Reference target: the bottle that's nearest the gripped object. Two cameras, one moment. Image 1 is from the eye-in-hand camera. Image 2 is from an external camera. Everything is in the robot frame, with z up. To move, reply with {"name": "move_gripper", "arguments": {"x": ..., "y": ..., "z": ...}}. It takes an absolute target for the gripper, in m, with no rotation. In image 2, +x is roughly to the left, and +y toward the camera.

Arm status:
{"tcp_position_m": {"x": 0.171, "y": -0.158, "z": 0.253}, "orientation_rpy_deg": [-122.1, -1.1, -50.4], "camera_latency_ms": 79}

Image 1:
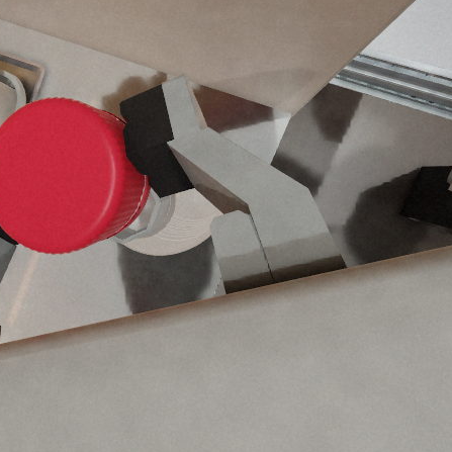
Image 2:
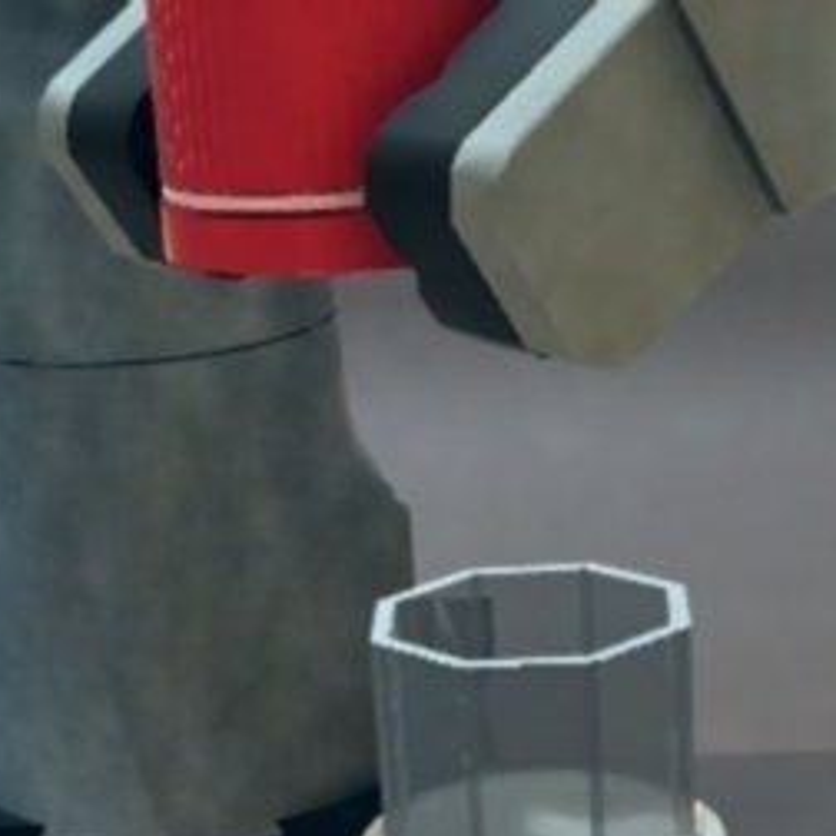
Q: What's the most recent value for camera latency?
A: 79 ms
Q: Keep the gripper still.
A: {"name": "move_gripper", "arguments": {"x": 0.171, "y": -0.158, "z": 0.253}}
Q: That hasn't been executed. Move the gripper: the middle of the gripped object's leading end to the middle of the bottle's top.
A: {"name": "move_gripper", "arguments": {"x": 0.161, "y": -0.160, "z": 0.223}}
